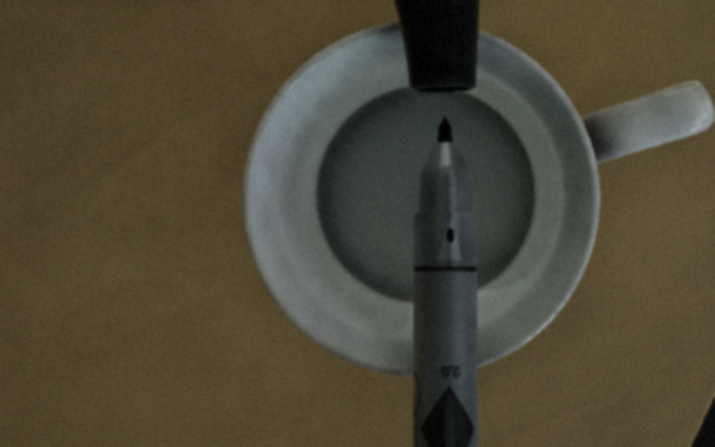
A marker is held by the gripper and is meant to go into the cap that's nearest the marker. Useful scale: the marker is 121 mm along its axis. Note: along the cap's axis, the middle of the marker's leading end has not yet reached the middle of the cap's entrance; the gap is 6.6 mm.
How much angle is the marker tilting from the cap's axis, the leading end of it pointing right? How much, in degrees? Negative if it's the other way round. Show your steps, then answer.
Leading end at (444, 115)
50 mm back along its center line: (445, 323)
If it were straight, that would be at (443, 319)
The difference has a component of 2.1 px right
At about 4.15 px/mm, that's 2.1 / 4.15 = 0.5 mm
Its rear end leans asin(0.5 / 50) = 1° that way, so its leading end points left
So: -1
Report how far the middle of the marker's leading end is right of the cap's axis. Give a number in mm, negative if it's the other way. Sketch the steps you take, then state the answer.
Leading end at (444, 115), cap at (442, 88)
Gap along the axis ≈ 6.6 mm
Pushed straight in, it lands at (445, 88)
Its miss has a component of 2.6 px right
Scale that way ≈ 4.15 px/mm
Offset = 2.6 / 4.15 = 0.6 mm
So: +0.6
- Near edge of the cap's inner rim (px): (442, 85)
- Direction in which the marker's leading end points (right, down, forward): [0.01, -1.00, 0.06]
